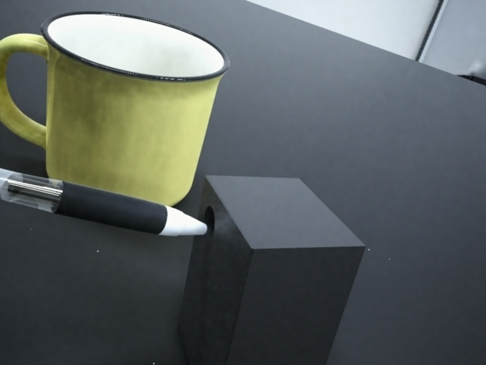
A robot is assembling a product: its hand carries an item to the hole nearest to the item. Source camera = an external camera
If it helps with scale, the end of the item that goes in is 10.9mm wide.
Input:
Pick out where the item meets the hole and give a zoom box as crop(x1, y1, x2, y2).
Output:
crop(110, 170, 250, 310)
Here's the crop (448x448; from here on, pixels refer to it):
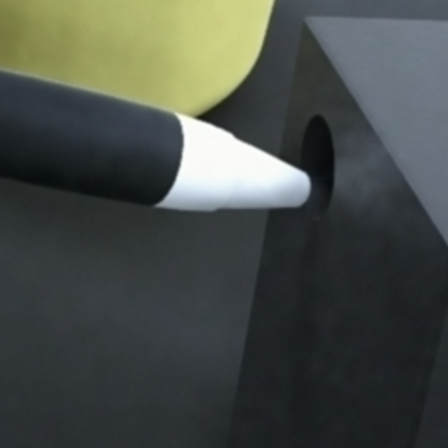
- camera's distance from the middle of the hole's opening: 18.7 cm
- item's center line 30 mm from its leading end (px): [60, 136]
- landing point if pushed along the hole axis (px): [315, 190]
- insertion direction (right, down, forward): [0.92, 0.03, 0.39]
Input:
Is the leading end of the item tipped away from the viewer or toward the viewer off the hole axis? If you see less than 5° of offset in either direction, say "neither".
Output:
away
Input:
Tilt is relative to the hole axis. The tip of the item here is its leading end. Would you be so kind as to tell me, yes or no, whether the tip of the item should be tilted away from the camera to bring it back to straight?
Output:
No
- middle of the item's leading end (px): [302, 190]
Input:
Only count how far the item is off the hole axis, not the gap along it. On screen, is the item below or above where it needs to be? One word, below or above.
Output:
below
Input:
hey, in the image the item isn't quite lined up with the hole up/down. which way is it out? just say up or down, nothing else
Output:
down
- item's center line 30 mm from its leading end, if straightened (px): [36, 192]
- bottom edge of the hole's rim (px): [317, 220]
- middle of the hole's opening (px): [317, 167]
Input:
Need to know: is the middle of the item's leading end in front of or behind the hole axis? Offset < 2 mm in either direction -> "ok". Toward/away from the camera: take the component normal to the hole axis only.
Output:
ok
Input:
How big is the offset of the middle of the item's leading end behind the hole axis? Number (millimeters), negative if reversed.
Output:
0.7
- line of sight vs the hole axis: 71°
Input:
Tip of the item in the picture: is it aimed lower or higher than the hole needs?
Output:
lower
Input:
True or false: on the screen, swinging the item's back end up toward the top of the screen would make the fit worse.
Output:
True
